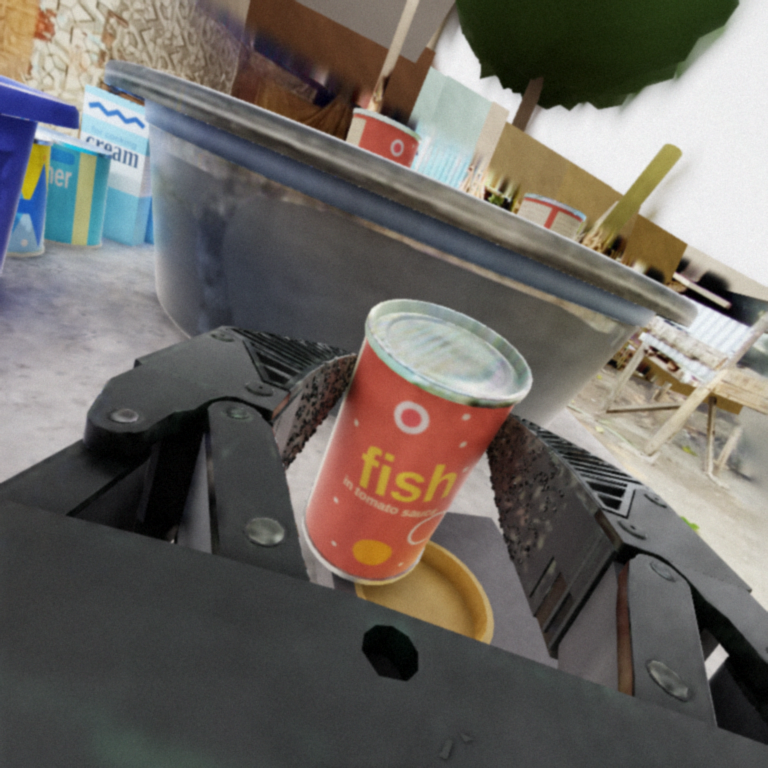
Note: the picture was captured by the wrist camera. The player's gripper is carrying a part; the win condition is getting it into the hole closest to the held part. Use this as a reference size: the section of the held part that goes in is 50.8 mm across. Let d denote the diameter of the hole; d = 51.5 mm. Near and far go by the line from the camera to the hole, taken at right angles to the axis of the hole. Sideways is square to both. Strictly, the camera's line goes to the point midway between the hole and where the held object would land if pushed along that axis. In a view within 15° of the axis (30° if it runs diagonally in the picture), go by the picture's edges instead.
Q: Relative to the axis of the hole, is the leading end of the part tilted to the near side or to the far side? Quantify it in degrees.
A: 12° to the far side
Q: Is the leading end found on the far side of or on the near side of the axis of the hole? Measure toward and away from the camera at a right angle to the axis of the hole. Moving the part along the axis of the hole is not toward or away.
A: far side
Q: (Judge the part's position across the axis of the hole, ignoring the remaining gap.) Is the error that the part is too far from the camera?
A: Yes
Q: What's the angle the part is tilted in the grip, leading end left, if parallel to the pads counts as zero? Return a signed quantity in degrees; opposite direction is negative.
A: 0
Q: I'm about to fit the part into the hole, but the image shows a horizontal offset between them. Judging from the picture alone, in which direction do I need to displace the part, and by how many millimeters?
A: Right, 31.8 mm.
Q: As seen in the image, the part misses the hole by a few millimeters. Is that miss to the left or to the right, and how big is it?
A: To the left, 31.8 mm
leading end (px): (364, 524)
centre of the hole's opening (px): (424, 589)
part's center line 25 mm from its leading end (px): (383, 483)
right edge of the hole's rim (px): (486, 627)
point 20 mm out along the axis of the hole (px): (445, 551)
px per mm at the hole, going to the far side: 1.9
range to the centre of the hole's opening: 18.2 cm
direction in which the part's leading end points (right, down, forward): [-0.31, 0.78, 0.54]
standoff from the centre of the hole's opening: 6.8 mm
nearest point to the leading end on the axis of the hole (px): (431, 577)
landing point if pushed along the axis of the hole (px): (358, 536)
